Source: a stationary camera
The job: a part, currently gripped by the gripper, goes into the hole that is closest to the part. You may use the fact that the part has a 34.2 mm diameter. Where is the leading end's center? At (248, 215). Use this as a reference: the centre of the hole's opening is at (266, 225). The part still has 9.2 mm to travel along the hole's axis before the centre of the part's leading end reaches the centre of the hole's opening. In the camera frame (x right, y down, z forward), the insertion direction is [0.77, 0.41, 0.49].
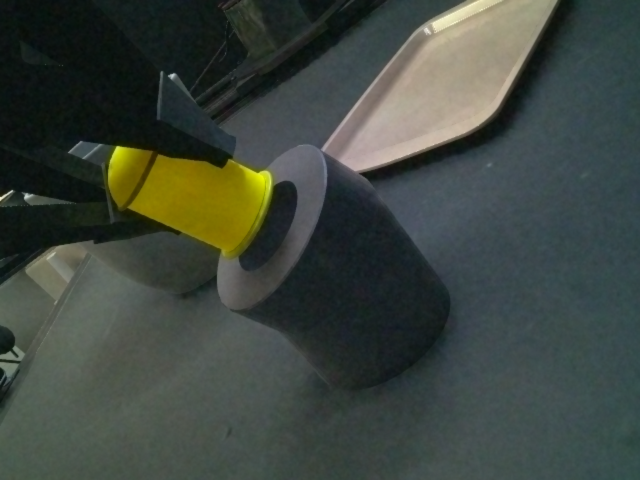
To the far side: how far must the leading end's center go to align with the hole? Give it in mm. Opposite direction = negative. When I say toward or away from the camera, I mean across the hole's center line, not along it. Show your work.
Leading end at (248, 215), hole at (266, 225)
Gap along the axis ≈ 9.2 mm
Pushed straight in, it lands at (269, 226)
Its miss has a component of 3.3 px to the near side
Scale that way ≈ 1.15 px/mm
Offset = 3.3 / 1.15 = 2.9 mm
Answer: 2.9
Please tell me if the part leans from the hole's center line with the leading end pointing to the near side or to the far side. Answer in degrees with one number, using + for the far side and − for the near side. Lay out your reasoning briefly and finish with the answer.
If it were straight, the part would be seen about 67° from end-on
It's seen about 72° from end-on
Its back end leans 72 - 67 = 5° to the far side, so its leading end points to the near side
Answer: -5
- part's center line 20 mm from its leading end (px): (198, 191)
